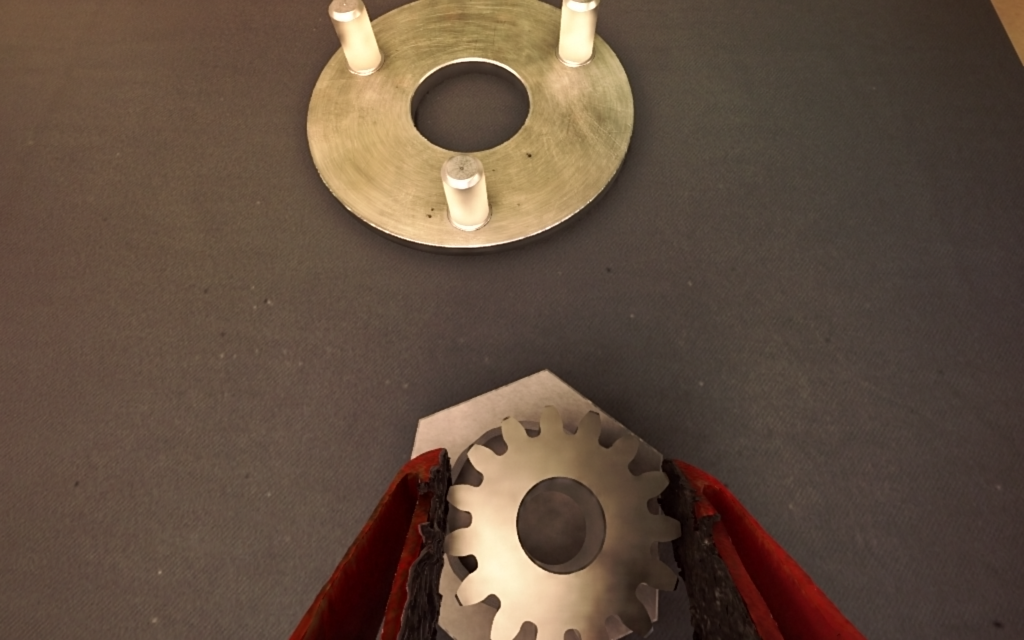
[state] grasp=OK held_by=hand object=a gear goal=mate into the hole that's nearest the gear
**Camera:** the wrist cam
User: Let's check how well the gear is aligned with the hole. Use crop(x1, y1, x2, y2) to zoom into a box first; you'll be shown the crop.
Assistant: crop(340, 220, 760, 640)
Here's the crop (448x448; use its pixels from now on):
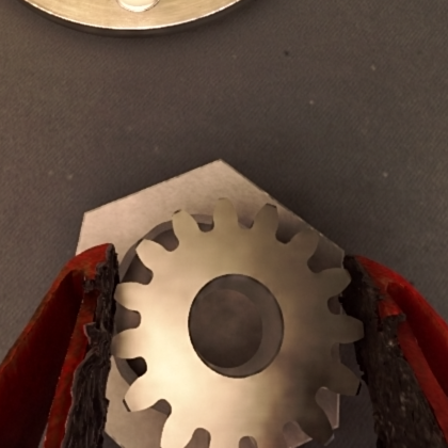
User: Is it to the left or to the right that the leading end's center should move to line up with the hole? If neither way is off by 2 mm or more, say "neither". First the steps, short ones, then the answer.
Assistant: Leading end at [226, 327], hole at [202, 312]
Gap along the axis ≈ 7.0 mm
Pushed straight in, it lands at [224, 325]
Its miss has a component of 22.1 px to the right
Scale that way ≈ 4.47 px/mm
Offset = 22.1 / 4.47 = 4.9 mm
=> left
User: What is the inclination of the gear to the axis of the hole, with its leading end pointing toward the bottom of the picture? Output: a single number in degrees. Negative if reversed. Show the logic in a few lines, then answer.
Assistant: Leading end at [226, 327]
20 mm back along its center line: [233, 324]
If it were straight, that would be at [233, 334]
The difference has a component of 9.2 px toward the top of the picture
At about 6.3 px/mm, that's 9.2 / 6.3 = 1.5 mm
Its back end leans asin(1.5 / 20) = 4° that way, so its leading end points toward the bottom of the picture
=> 4
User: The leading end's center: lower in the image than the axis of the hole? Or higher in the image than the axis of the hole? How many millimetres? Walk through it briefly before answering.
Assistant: Leading end at [226, 327], hole at [202, 312]
Gap along the axis ≈ 7.0 mm
Pushed straight in, it lands at [224, 325]
Its miss has a component of 13.8 px toward the bottom of the picture
Scale that way ≈ 4.84 px/mm
Offset = 13.8 / 4.84 = 2.9 mm
=> lower, 2.9 mm
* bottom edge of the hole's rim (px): [203, 424]
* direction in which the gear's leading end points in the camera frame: [0.02, 0.42, 0.91]
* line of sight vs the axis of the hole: 2°
